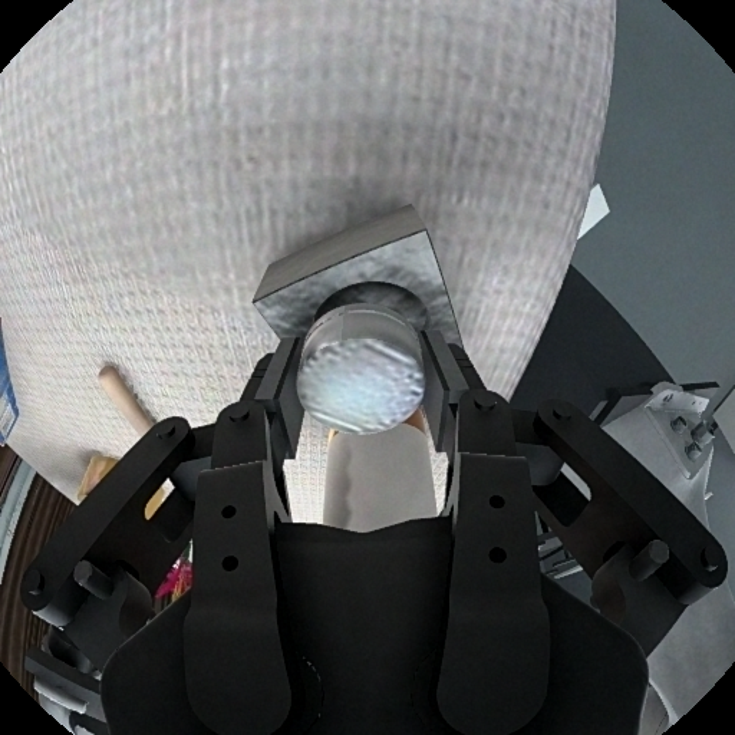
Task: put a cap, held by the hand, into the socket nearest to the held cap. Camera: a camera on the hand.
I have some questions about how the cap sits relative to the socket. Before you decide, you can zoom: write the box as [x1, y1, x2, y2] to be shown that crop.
[230, 230, 490, 490]
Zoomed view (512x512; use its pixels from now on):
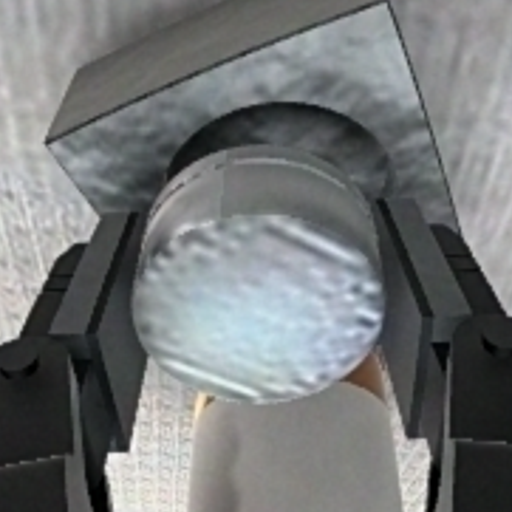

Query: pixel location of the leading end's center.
[260, 249]

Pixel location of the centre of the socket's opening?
[280, 206]

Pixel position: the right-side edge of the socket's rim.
[398, 200]

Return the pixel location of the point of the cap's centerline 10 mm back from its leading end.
[261, 284]

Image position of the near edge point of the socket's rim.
[275, 101]

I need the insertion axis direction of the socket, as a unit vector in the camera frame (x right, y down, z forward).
[-0.04, -0.69, 0.72]

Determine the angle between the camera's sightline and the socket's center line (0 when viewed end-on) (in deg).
38

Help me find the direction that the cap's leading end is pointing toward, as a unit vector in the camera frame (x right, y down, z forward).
[-0.03, -0.61, 0.79]

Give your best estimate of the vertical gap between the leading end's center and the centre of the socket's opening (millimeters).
12.2

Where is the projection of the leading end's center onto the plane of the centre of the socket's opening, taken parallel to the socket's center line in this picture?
[258, 206]

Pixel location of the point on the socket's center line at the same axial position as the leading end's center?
[284, 249]

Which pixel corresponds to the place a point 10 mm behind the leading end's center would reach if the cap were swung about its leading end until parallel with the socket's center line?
[262, 289]

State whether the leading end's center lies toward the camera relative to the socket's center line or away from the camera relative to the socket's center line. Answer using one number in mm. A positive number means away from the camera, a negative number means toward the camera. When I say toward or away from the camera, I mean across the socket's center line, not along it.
-0.4

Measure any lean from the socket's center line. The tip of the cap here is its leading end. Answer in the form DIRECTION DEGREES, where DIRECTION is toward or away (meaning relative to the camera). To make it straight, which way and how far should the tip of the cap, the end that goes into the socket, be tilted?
toward 7

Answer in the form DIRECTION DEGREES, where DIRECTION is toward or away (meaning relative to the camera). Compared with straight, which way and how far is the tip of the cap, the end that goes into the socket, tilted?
away 7

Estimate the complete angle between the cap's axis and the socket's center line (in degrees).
7

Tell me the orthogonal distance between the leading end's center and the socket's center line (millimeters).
4.2
